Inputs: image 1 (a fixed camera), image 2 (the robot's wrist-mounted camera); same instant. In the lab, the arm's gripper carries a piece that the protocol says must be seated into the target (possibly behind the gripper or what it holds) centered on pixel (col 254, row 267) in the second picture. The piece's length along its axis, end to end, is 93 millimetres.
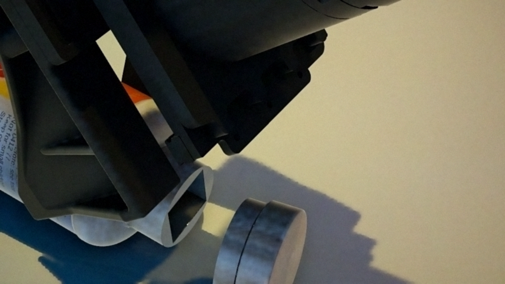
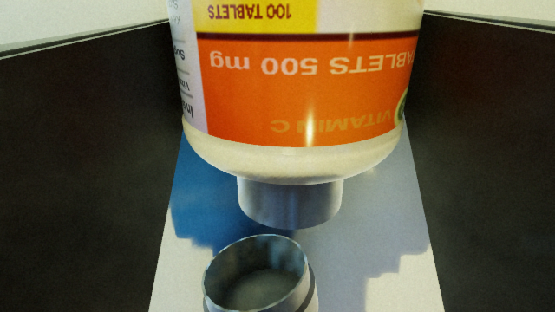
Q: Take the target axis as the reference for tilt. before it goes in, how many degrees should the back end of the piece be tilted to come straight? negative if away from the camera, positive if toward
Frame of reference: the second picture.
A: -7°
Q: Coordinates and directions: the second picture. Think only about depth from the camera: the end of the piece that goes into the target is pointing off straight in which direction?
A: Away from the camera
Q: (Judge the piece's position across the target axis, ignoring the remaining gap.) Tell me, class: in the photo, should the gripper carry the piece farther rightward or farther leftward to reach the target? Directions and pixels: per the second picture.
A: It should carry it farther leftward.
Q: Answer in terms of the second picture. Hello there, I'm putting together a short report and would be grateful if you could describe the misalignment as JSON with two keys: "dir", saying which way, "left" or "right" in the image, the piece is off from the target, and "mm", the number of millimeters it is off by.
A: {"dir": "right", "mm": 16}
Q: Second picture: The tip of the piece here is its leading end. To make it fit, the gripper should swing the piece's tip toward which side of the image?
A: Right
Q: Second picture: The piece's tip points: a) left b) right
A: a
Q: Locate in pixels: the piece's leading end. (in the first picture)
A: (187,206)
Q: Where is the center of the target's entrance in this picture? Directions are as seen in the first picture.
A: (234,250)
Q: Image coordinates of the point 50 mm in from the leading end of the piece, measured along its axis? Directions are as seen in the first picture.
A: (75,143)
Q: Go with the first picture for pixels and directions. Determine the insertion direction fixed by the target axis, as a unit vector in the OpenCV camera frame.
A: [0.92, 0.28, -0.26]
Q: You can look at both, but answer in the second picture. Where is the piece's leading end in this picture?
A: (289,195)
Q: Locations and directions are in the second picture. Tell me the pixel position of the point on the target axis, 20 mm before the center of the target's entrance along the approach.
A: (242,217)
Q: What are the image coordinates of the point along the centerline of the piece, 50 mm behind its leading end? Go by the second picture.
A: (293,20)
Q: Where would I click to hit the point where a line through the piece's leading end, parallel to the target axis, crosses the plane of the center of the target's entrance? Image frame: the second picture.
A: (300,256)
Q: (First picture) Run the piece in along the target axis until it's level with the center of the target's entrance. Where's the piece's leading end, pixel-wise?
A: (251,227)
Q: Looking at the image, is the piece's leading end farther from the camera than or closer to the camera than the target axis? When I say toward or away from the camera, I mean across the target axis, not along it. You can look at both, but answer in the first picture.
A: Farther
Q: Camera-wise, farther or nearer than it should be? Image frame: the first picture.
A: Farther
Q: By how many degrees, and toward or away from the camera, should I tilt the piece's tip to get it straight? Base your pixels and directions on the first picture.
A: 3 degrees, away from the camera.
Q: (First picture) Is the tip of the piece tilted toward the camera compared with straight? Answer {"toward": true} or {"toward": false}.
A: {"toward": true}
